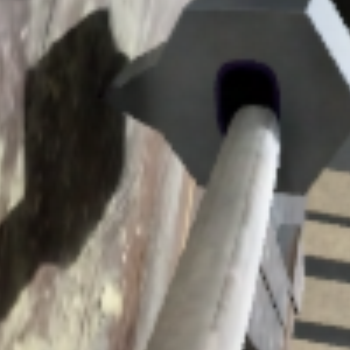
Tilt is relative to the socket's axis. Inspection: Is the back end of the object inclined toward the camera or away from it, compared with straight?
The back end is inclined 3° toward the camera.

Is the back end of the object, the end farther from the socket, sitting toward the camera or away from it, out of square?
Toward the camera

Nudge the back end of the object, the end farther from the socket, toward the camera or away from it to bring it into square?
Away from it

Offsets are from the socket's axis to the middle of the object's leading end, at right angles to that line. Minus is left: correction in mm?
-7.5 mm

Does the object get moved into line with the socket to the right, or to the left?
left

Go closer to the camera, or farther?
Closer.

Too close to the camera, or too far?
Too far.

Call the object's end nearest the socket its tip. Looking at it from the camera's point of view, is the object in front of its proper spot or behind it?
behind

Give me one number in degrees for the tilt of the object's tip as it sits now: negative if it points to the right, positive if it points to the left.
+3°

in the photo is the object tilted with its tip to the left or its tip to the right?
left
